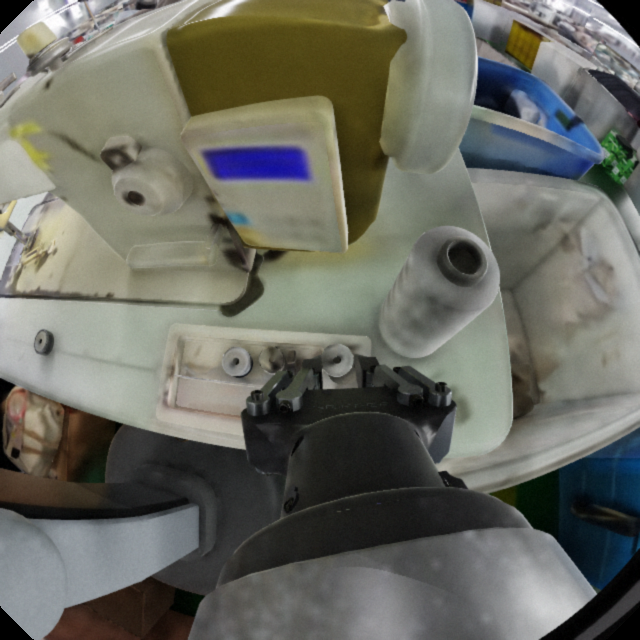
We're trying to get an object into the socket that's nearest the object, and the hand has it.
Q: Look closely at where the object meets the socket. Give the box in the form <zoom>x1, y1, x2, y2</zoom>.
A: <zoom>300, 310, 400, 410</zoom>
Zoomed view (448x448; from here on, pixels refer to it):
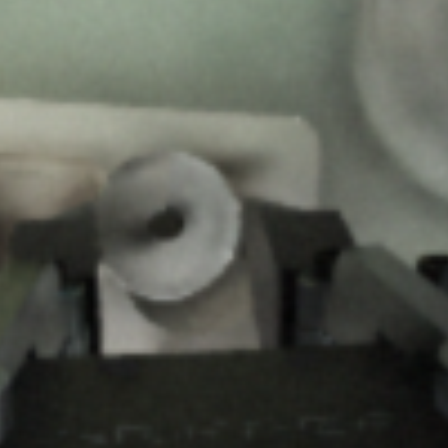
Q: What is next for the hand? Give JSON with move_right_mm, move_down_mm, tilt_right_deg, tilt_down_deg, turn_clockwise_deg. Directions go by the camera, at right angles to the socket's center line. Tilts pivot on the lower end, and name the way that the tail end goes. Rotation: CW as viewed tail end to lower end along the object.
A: {"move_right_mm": 5.6, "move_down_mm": 5.5, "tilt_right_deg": 0, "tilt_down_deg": -6, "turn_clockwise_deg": 0}
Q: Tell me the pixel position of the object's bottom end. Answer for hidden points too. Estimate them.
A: (163, 228)
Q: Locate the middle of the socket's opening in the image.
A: (194, 259)
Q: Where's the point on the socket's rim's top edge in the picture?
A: (192, 185)
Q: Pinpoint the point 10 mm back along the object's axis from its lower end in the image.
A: (165, 223)
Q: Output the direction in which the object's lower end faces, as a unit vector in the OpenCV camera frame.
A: [0.01, 0.23, 0.97]
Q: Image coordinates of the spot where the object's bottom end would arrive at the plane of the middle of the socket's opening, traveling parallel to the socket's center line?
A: (163, 230)
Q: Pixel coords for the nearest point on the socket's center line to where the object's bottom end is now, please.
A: (194, 258)
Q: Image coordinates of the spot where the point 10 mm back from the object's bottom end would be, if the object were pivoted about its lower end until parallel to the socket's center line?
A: (165, 218)
